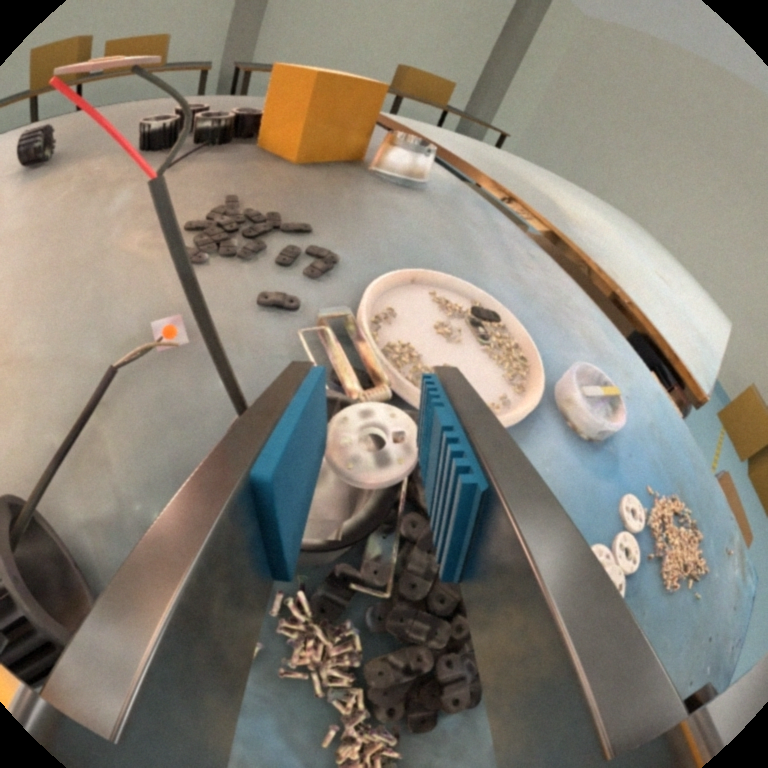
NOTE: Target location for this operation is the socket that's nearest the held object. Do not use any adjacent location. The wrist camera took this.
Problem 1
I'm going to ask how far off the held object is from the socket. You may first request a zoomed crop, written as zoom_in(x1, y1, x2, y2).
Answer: zoom_in(130, 270, 550, 690)
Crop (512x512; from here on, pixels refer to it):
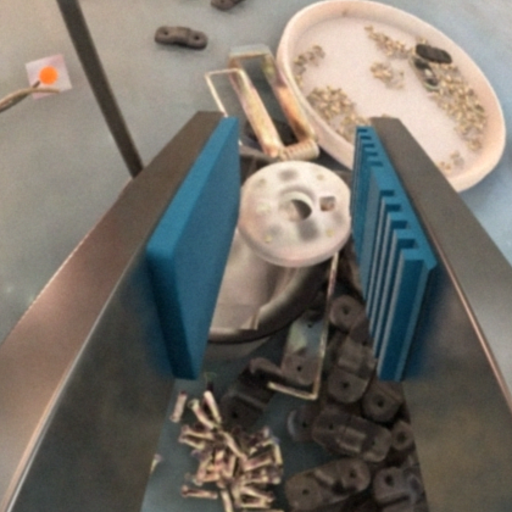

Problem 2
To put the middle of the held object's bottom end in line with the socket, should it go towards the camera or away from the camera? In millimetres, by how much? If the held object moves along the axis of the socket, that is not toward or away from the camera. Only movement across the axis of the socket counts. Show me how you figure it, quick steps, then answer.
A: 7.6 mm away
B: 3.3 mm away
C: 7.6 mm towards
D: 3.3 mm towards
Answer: Lower end at [294, 213], socket at [222, 231]
Gap along the axis ≈ 8.2 mm
Pushed straight in, it lands at [285, 229]
Its miss has a component of 29.3 px away from the camera
Scale that way ≈ 3.88 px/mm
Offset = 29.3 / 3.88 = 7.6 mm
Answer: C

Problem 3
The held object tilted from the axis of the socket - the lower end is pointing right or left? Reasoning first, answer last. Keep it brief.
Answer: Lower end at [294, 213]
10 mm back along its center line: [295, 186]
If it were straight, that would be at [308, 191]
The difference has a component of 13.9 px left
At about 5.06 px/mm, that's 13.9 / 5.06 = 2.7 mm
Its upper end leans asin(2.7 / 10) = 16° that way, so its lower end points right
Answer: right

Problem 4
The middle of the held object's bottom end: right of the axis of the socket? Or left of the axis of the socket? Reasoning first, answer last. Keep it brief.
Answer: Lower end at [294, 213], socket at [222, 231]
Gap along the axis ≈ 8.2 mm
Pushed straight in, it lands at [285, 229]
Its miss has a component of 55.3 px right
Scale that way ≈ 4.39 px/mm
Offset = 55.3 / 4.39 = 12.6 mm
Answer: right

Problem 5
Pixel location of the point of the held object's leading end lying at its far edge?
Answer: [313, 169]

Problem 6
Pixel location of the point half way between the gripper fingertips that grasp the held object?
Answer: [296, 167]

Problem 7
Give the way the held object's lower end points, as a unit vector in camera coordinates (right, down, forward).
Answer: [-0.04, 0.68, 0.74]
